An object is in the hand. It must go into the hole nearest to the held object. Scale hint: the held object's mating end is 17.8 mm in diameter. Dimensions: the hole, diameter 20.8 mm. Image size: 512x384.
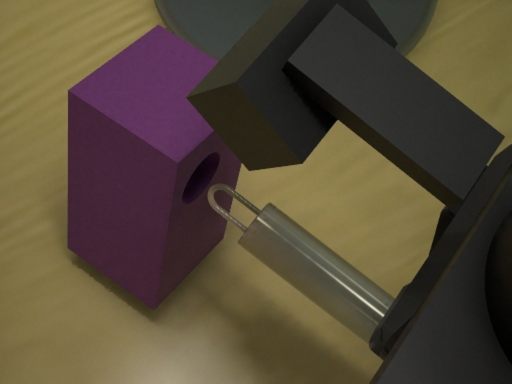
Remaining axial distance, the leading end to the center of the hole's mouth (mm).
4.7 mm
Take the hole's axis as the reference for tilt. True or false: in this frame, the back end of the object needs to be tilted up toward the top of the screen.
True
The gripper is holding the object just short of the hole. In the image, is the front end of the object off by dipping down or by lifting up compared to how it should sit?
up
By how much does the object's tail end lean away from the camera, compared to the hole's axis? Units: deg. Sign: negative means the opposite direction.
10.8
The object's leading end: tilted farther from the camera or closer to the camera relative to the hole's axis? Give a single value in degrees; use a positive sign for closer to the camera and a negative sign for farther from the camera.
10.8
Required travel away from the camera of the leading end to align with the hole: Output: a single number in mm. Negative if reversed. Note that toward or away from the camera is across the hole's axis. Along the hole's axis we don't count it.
0.8
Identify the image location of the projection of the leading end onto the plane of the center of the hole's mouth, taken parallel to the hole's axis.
(198, 181)
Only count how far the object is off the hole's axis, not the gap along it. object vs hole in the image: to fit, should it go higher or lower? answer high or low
high
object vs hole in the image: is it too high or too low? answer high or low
low
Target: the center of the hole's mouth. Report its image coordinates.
(201, 178)
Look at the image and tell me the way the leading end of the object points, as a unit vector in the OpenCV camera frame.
[-0.79, -0.61, 0.07]
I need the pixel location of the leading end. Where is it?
(209, 188)
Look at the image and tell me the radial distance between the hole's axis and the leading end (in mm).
1.6 mm
